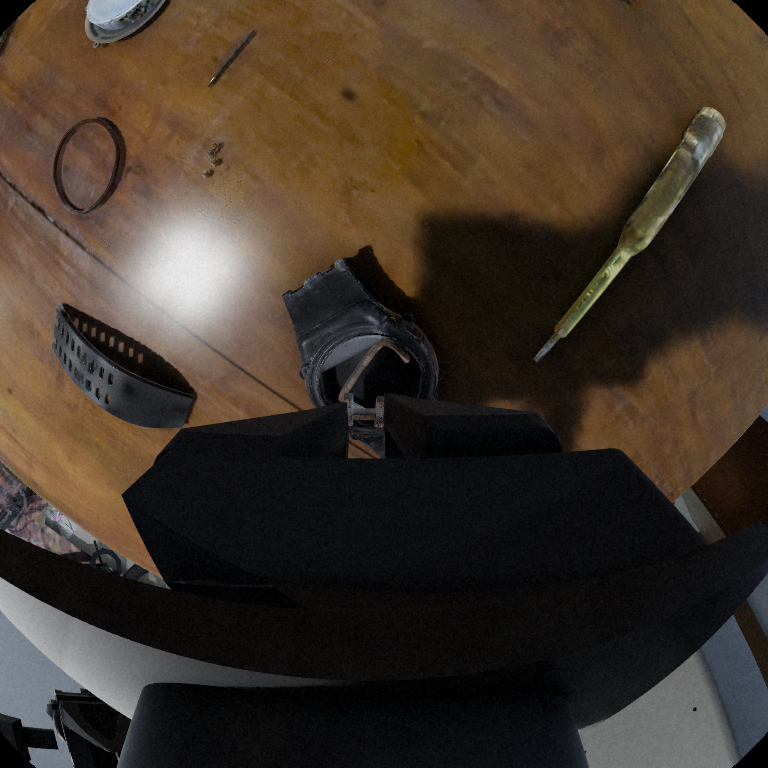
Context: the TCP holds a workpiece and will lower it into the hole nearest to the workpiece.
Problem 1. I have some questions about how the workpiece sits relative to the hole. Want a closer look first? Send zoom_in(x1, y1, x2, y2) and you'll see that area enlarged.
zoom_in(230, 300, 450, 520)
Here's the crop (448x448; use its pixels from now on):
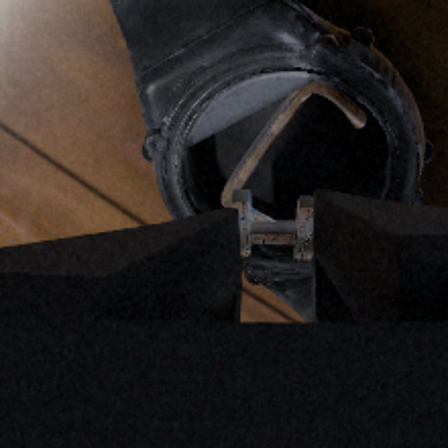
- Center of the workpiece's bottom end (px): (273, 220)
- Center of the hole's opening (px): (287, 174)
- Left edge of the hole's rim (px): (181, 172)
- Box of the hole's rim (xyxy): [182, 76, 392, 259]
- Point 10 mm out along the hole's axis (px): (287, 206)
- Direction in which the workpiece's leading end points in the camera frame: [-0.03, -0.60, 0.80]
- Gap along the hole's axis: 3.7 mm
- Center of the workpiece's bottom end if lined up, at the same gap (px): (287, 186)
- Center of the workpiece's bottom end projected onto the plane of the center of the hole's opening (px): (274, 208)
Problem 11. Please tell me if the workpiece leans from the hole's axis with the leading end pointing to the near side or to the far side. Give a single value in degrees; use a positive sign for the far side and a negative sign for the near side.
-7
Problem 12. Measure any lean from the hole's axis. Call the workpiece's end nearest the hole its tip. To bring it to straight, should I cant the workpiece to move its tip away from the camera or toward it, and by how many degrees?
Tip away from the camera, 7°
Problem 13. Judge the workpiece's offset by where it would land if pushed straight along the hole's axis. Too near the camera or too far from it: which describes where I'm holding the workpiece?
Too far from it.
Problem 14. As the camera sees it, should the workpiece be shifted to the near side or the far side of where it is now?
the near side
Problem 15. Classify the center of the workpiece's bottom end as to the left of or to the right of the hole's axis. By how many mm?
2.2 mm left
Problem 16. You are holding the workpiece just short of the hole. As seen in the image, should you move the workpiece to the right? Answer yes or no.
Yes
